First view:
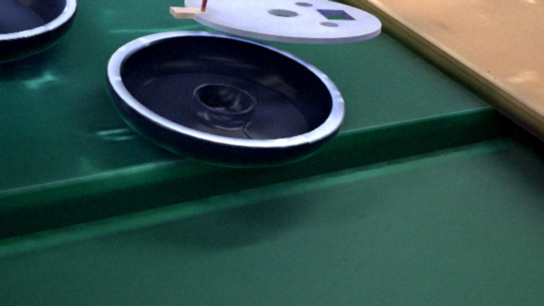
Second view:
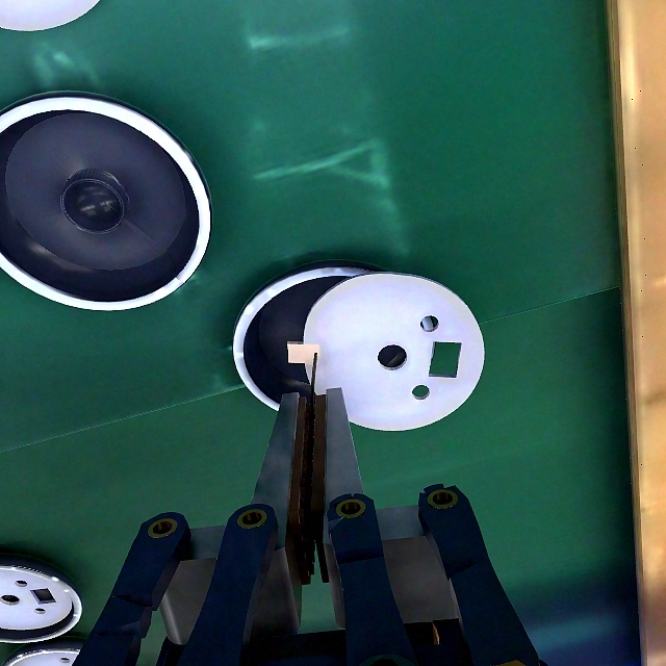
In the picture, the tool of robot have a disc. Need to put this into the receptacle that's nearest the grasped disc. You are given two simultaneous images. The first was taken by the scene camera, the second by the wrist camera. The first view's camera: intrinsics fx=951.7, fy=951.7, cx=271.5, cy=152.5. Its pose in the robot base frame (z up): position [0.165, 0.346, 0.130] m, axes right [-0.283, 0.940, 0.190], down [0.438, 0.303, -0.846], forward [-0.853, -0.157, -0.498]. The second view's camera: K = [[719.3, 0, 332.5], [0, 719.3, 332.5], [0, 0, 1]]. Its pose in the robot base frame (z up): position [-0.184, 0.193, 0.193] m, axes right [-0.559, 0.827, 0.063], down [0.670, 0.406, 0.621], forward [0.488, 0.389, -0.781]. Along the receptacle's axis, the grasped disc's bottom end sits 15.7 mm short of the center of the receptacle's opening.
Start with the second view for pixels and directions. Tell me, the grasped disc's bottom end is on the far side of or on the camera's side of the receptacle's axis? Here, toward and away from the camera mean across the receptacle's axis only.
Camera's side
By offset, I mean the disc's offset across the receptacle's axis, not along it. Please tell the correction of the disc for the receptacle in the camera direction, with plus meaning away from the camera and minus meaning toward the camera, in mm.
+8.4 mm
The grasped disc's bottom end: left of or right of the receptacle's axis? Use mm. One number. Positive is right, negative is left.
15.4
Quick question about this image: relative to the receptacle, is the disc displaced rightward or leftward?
It's displaced rightward.
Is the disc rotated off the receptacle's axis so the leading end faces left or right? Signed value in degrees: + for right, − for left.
1.2
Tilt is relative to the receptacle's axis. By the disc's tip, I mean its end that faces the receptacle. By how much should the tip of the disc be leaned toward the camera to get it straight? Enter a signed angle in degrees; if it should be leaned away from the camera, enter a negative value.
10.7°
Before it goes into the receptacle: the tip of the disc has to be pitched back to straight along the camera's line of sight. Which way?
Toward the lens
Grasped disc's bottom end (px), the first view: [275, 18]
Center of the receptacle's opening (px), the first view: [227, 83]
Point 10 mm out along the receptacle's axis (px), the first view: [233, 51]
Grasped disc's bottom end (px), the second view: [385, 356]
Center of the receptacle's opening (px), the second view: [334, 351]
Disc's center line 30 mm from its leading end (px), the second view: [394, 412]
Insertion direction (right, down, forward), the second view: [-0.06, -0.62, 0.78]
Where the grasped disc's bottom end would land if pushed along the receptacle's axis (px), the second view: [379, 324]
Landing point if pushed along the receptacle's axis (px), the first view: [265, 68]
